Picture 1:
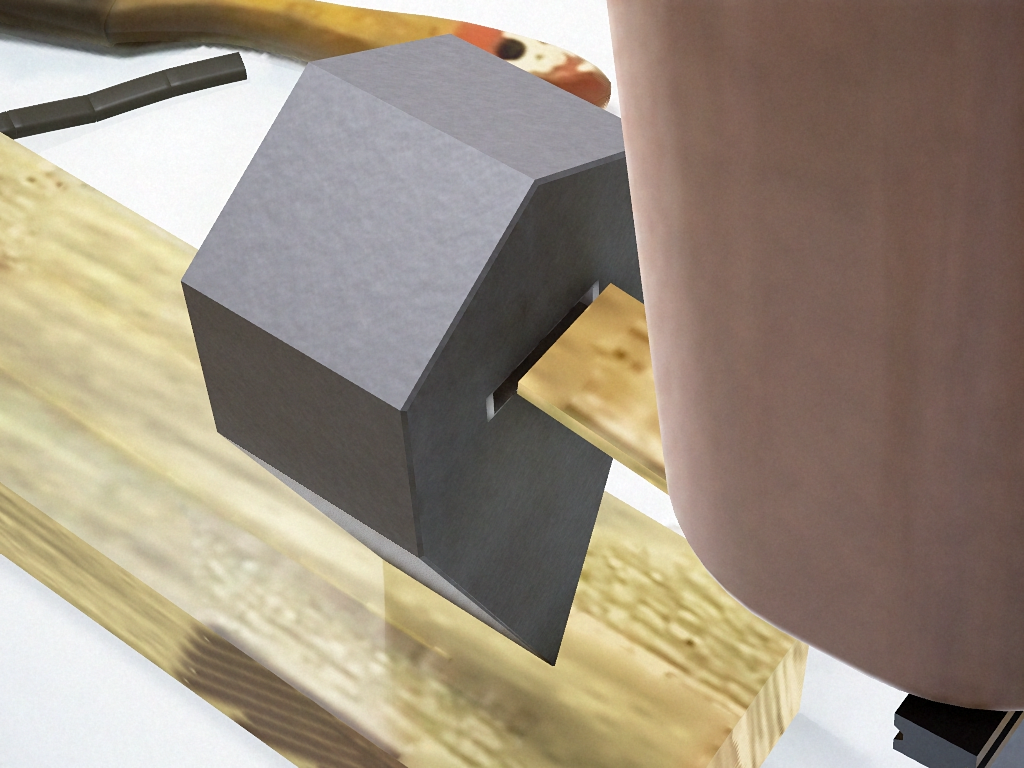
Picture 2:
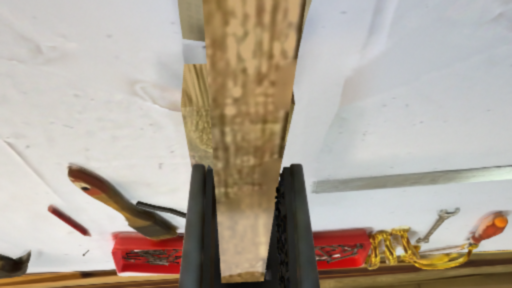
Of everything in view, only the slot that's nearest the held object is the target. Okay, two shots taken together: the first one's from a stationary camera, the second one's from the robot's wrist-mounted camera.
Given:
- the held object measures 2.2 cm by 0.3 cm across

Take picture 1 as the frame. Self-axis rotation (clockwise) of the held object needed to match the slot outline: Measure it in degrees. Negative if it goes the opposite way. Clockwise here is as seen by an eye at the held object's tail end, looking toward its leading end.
1

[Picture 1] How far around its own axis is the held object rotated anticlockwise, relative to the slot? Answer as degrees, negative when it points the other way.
1

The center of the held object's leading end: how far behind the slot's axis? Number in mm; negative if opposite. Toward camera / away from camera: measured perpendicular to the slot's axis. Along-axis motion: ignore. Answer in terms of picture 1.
-1.0

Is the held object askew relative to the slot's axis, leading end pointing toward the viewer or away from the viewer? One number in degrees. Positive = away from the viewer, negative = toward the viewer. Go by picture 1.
-6

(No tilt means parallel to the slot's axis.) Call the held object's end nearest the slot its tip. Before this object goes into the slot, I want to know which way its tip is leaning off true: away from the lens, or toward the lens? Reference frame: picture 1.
Toward the lens

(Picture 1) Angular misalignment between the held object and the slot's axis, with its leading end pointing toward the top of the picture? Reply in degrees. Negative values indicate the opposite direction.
4

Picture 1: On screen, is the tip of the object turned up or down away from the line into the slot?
up

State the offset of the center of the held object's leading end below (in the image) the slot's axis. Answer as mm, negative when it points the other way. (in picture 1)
-2.9

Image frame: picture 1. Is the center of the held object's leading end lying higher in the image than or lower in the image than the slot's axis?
higher
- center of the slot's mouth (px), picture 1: (544, 349)
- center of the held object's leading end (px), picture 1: (564, 337)
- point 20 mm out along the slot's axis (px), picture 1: (659, 414)
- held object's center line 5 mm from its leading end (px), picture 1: (592, 356)
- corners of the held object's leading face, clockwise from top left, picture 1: (610, 282), (608, 294), (517, 393), (518, 381)
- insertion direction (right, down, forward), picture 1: [-0.80, -0.46, 0.39]
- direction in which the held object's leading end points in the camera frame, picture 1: [-0.79, -0.53, 0.29]
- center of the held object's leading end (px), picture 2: (242, 279)
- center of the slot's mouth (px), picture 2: (245, 275)
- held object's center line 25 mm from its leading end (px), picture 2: (243, 259)
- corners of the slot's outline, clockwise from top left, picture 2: (223, 271), (268, 270), (268, 279), (223, 281)
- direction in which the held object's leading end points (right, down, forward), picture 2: [-0.04, 0.64, 0.76]
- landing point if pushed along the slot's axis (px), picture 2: (242, 280)
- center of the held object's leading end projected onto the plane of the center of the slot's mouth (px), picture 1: (551, 330)
